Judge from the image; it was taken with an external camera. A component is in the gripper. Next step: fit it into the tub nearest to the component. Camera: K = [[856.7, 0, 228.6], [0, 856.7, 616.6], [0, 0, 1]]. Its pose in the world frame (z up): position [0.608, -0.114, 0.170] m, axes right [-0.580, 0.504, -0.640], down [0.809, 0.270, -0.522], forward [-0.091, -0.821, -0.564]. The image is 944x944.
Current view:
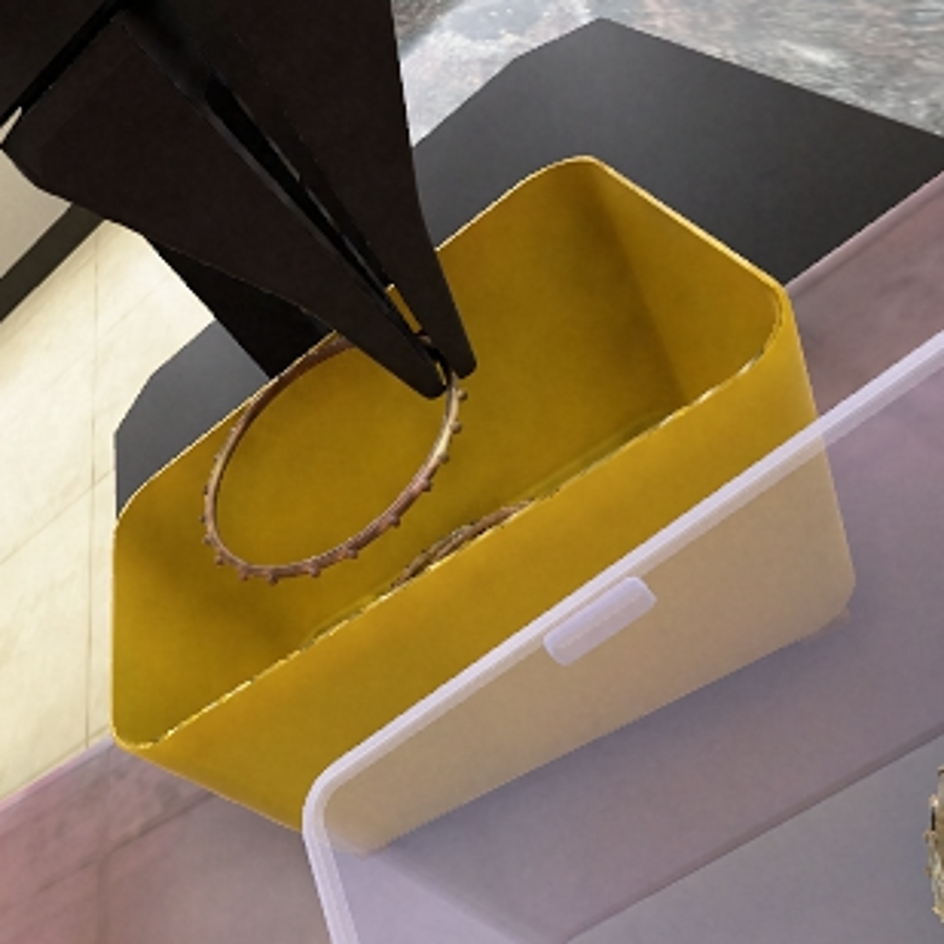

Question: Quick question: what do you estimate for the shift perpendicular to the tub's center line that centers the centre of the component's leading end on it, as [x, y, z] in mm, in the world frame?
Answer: [-3.7, 2.1, 0.0]
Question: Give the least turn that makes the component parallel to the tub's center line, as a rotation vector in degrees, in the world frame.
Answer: [5, -2, 0]
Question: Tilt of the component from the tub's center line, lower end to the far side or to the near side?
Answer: far side
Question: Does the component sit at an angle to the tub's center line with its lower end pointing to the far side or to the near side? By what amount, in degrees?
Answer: 5.3° to the far side
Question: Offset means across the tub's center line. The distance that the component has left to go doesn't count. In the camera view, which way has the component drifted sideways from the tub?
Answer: To the left
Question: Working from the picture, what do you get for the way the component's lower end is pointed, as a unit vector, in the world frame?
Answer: [-0.04, -0.08, -1.00]
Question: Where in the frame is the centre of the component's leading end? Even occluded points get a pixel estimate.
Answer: (324, 453)
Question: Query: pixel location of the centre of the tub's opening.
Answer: (351, 448)
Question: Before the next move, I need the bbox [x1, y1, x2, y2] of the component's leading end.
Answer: [205, 330, 469, 587]
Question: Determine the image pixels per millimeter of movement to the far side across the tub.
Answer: 2.9
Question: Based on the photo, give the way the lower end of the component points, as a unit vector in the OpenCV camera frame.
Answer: [0.61, 0.47, 0.63]
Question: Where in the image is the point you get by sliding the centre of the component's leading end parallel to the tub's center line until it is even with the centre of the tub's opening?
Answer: (332, 462)
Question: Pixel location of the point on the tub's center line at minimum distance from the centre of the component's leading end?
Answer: (343, 439)
